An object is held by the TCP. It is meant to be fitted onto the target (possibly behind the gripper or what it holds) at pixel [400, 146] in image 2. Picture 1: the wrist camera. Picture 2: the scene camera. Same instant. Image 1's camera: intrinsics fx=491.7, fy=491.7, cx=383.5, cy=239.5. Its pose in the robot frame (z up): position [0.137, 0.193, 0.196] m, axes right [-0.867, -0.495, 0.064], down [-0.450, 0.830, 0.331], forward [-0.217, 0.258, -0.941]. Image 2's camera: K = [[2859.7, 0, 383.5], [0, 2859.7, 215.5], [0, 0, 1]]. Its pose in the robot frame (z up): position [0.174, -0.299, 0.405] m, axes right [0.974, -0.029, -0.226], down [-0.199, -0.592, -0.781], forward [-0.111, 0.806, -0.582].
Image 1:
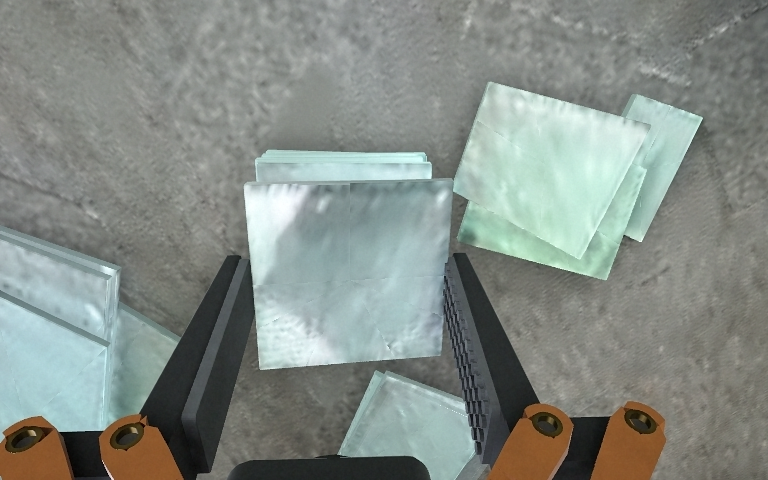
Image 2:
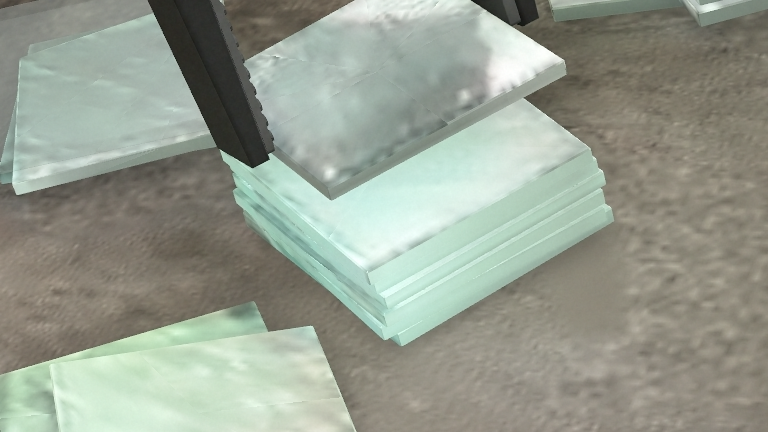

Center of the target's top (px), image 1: (348, 256)
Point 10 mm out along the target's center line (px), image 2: (390, 112)
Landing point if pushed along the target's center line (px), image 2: (397, 147)
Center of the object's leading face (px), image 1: (350, 277)

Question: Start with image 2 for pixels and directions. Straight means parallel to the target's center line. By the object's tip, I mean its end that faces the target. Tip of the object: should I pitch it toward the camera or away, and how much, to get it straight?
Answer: Away, 3°

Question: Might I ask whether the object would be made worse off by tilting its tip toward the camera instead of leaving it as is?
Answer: Yes
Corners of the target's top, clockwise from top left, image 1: (255, 162), (436, 162), (428, 338), (268, 341)
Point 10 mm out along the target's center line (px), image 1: (348, 267)
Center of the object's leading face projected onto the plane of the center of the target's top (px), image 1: (350, 257)
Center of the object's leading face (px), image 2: (379, 84)

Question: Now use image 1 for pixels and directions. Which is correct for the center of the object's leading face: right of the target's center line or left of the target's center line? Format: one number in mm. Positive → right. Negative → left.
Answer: 0.8

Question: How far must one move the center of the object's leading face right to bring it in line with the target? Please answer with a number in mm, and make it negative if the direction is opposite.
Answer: -0.8
